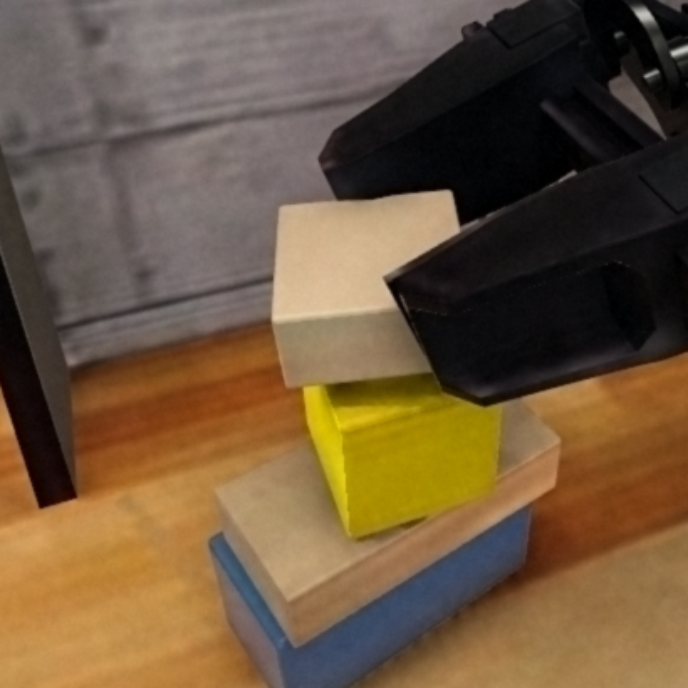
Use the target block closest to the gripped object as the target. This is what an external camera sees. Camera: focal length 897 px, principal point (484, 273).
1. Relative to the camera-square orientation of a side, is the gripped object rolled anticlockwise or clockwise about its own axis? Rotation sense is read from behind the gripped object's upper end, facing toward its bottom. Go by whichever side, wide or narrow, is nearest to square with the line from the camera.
clockwise
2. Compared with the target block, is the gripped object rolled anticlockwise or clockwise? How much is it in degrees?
15° clockwise
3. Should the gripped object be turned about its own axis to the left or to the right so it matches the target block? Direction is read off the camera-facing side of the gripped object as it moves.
right
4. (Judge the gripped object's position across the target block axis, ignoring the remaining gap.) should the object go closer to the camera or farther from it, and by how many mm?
closer to the camera, 1.0 mm
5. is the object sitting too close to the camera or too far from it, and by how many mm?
too far from the camera, 1.0 mm
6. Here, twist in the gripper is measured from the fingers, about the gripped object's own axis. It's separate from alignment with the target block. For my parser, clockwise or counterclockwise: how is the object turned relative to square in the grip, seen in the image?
clockwise
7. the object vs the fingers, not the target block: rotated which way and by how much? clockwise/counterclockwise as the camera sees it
clockwise, 14°
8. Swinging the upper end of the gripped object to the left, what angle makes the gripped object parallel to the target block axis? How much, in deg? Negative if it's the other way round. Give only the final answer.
-3
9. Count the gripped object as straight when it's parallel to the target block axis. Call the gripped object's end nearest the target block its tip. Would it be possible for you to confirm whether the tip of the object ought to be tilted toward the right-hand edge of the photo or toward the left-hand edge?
It ought to be tilted toward the left-hand edge.
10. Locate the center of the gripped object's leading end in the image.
(378, 317)
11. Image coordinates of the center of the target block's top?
(394, 345)
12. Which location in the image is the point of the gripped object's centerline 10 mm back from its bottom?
(372, 269)
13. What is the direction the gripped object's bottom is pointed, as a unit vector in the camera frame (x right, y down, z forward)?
[0.02, 0.79, 0.62]
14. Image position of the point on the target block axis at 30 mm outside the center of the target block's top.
(390, 194)
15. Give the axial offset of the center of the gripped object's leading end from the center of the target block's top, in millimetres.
5.5
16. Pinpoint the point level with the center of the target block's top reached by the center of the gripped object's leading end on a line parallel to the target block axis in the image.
(379, 341)
